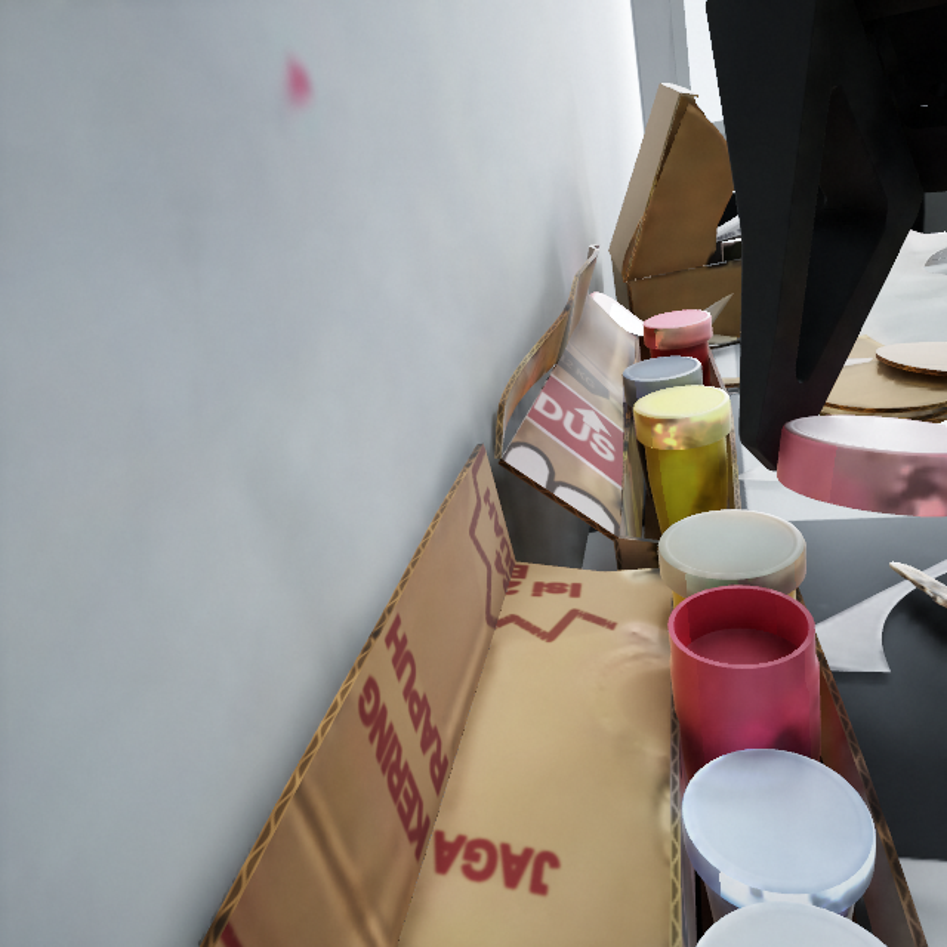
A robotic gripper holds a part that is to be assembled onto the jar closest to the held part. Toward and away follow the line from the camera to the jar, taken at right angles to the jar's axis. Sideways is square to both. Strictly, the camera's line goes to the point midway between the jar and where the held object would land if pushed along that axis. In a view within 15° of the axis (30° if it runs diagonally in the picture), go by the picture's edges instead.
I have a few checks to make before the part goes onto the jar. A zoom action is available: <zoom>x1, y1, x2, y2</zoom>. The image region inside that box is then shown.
<zoom>437, 280, 947, 790</zoom>
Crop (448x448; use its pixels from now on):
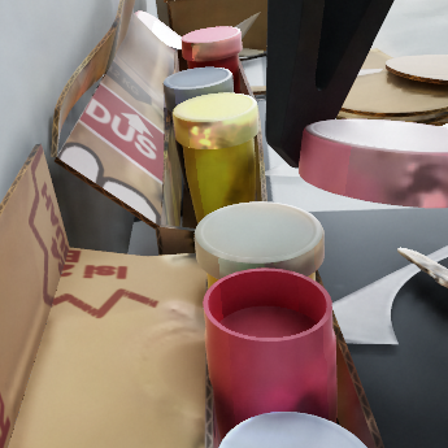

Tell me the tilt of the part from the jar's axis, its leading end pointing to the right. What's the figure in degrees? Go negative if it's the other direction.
-8

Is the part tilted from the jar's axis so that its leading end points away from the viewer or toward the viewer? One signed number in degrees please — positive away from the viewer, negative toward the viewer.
-12

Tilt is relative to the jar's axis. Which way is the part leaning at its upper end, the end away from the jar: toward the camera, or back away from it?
Back away from it
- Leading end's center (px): (387, 182)
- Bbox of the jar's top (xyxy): [203, 268, 332, 341]
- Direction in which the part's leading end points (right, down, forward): [-0.01, 0.97, 0.26]
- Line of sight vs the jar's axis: 54 degrees
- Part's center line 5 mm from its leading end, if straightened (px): (387, 157)
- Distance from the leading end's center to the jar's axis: 22 mm
